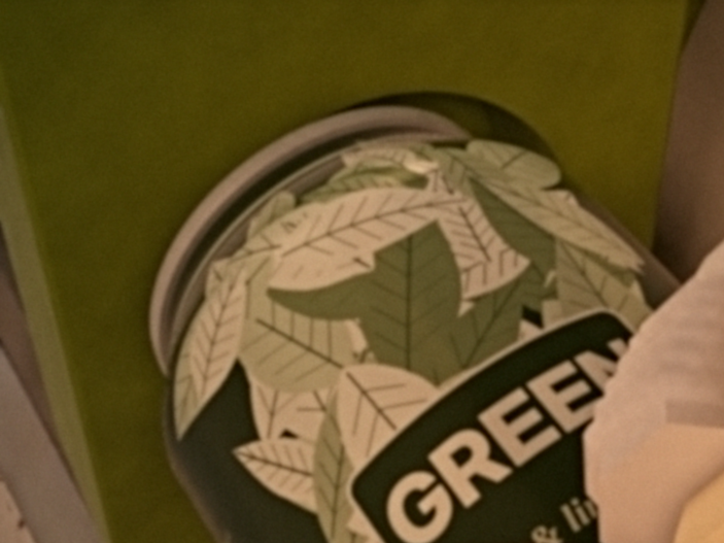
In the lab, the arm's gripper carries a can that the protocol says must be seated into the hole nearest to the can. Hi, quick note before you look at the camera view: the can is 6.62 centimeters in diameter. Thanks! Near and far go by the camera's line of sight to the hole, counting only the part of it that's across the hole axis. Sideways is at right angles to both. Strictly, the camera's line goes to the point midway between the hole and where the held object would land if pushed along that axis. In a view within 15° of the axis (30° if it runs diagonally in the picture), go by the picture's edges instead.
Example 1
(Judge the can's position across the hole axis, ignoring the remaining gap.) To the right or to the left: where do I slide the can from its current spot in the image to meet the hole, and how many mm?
To the right, 5 mm

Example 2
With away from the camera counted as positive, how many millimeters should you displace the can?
20 mm

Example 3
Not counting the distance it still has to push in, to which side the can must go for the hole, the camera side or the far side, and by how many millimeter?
To the far side, 20 mm.

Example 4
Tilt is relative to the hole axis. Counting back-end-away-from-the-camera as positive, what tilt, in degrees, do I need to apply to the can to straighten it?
-12 degrees
